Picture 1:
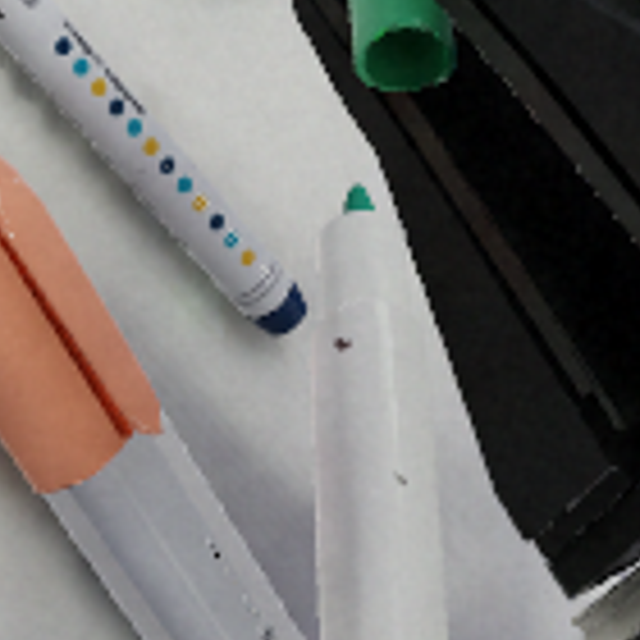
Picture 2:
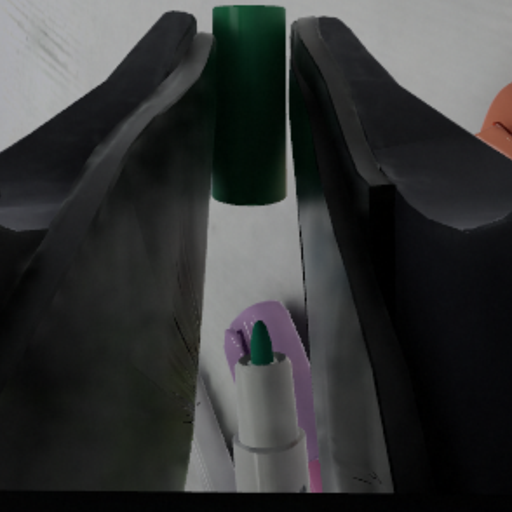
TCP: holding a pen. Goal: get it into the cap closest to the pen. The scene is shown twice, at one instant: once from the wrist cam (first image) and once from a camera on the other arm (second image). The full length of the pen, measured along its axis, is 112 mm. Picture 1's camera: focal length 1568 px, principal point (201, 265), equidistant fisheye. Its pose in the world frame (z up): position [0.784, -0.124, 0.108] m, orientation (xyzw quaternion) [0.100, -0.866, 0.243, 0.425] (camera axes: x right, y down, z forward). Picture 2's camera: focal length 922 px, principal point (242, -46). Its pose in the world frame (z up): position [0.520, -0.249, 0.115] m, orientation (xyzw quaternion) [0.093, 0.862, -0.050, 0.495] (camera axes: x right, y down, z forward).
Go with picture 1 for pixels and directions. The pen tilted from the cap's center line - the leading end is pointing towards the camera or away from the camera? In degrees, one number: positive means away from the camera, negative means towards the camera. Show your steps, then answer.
If it were straight, the pen would be seen about 49° from end-on
It's seen about 55° from end-on
Its tail end leans 55 - 49 = 6° away from the camera, so its leading end points towards the camera
Answer: -6
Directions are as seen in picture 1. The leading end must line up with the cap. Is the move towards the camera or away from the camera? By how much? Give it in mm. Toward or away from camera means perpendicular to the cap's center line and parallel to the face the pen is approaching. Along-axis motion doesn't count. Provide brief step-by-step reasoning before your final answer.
Picture 1: leading end at (357, 185), cap at (406, 59)
Picture 2: leading end at (259, 320), cap at (249, 199)
Let g be the gap along the axis, d the offset away from picture 1's camera, and s the offset to the right in picture 1
s ≈ -6.9 mm
In picture 1 it looks 13.0 mm out along the axis: 0.7 g + 0.71 d + 0.02 s = 13.0
In picture 2 it looks 19.3 mm out along the axis: 0.99 g + 0.08 d + 0.15 s = 19.3
Solving: g = 20.7 mm, d = -1.9 mm
Answer: Away, 1.9 mm
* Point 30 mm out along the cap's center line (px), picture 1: (427, 257)
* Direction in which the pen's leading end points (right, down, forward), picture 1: [0.00, -0.84, 0.54]
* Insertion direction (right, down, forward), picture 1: [0.01, -0.78, 0.62]
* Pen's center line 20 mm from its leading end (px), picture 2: (270, 448)
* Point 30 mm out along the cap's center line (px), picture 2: (248, 394)
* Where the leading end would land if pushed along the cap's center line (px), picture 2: (259, 192)
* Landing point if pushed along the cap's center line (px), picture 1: (346, 52)
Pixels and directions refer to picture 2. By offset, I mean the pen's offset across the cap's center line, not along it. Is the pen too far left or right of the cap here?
right
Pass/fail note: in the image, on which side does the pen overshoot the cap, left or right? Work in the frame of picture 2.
Right
